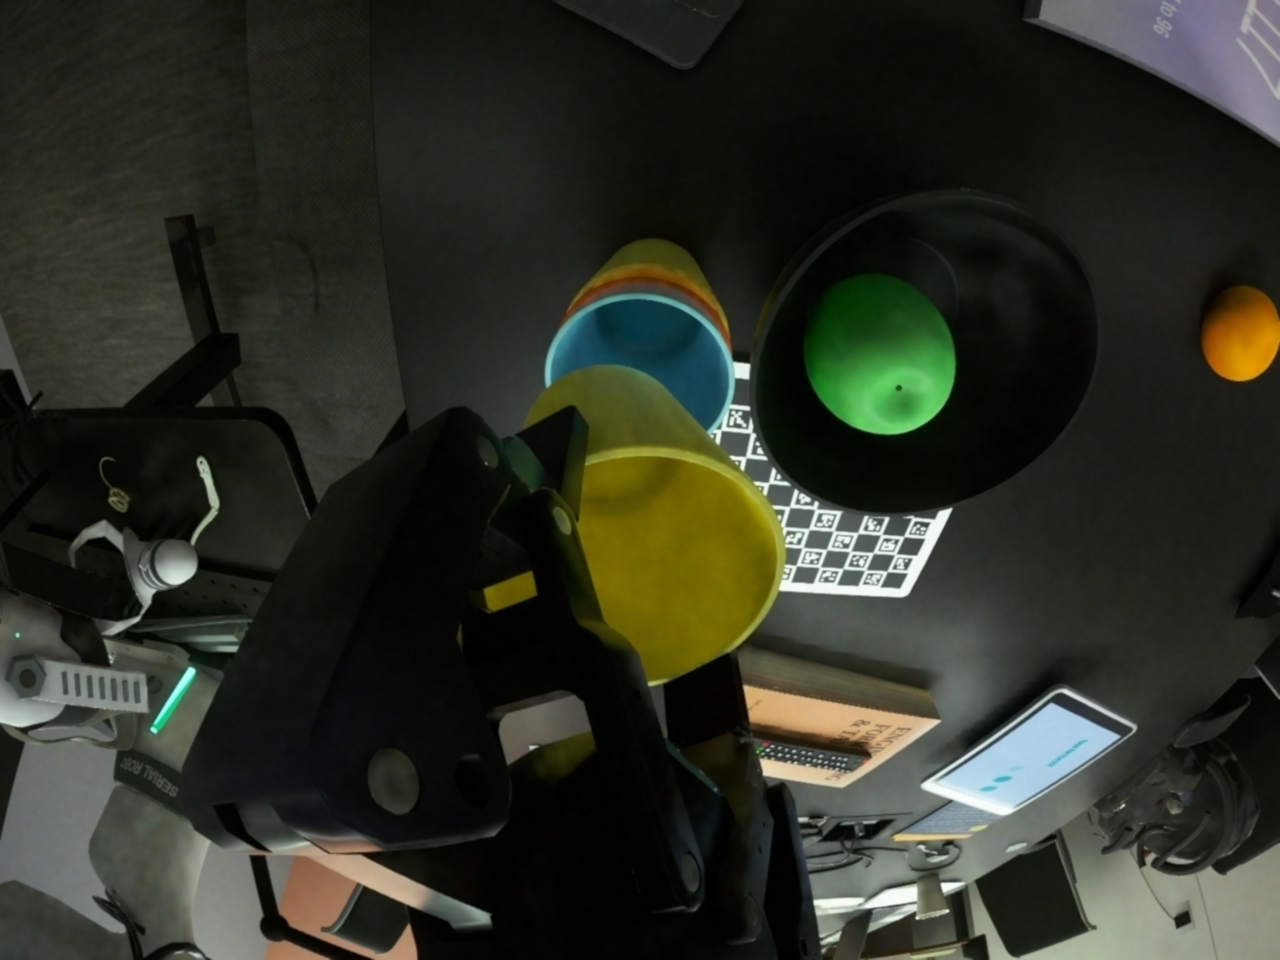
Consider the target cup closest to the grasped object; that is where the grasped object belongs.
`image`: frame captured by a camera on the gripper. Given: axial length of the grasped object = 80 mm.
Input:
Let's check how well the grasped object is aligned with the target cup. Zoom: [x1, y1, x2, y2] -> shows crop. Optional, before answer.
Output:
[260, 130, 870, 740]
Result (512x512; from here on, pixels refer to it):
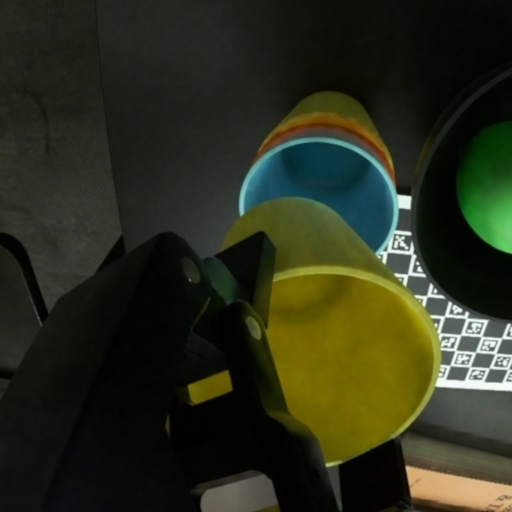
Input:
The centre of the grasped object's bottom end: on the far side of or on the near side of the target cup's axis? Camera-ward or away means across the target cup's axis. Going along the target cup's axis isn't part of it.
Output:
Far side
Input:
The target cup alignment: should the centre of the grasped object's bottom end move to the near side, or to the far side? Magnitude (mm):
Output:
Near side, 3.7 mm
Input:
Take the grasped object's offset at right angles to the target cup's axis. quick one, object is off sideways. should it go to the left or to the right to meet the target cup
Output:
to the right
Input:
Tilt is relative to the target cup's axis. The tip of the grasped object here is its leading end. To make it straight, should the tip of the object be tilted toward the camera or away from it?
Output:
The tip should be tilted 9° toward the camera.
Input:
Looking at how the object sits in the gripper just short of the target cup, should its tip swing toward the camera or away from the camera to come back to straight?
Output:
Its tip should swing 9° toward the camera.
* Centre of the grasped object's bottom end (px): [288, 259]
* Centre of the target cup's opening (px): [318, 212]
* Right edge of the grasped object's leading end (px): [353, 265]
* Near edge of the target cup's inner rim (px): [330, 142]
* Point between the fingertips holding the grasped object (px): [310, 335]
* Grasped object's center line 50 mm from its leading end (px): [301, 326]
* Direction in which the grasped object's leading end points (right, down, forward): [-0.14, -0.51, 0.85]
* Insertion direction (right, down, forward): [0.06, -0.62, 0.78]
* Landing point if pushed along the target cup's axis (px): [297, 215]
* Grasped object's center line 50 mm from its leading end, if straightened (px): [273, 341]
